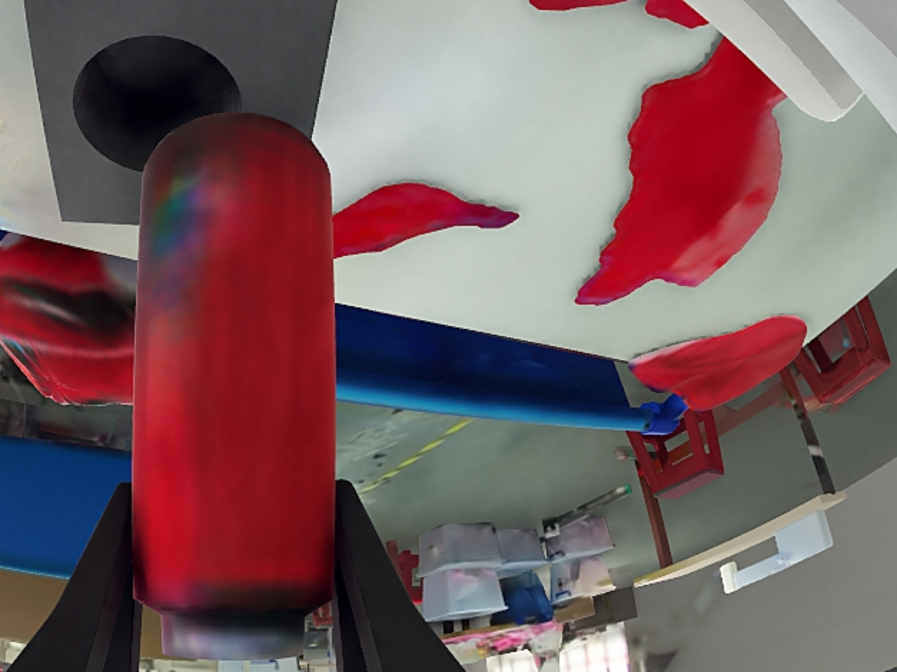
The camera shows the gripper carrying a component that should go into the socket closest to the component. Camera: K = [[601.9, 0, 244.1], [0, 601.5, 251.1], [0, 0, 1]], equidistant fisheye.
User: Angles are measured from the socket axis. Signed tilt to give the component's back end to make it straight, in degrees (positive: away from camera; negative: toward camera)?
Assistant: -7°
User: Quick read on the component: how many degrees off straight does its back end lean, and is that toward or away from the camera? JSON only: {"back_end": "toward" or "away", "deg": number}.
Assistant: {"back_end": "away", "deg": 7}
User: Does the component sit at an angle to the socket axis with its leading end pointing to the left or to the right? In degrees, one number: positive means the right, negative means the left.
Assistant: -1
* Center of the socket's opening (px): (156, 110)
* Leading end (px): (236, 175)
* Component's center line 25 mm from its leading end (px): (235, 258)
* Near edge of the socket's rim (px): (161, 35)
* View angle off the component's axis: 49°
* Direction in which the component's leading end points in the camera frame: [0.00, -0.83, 0.55]
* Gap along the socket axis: 24 mm
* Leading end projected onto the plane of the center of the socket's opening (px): (237, 119)
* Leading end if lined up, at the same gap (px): (145, 166)
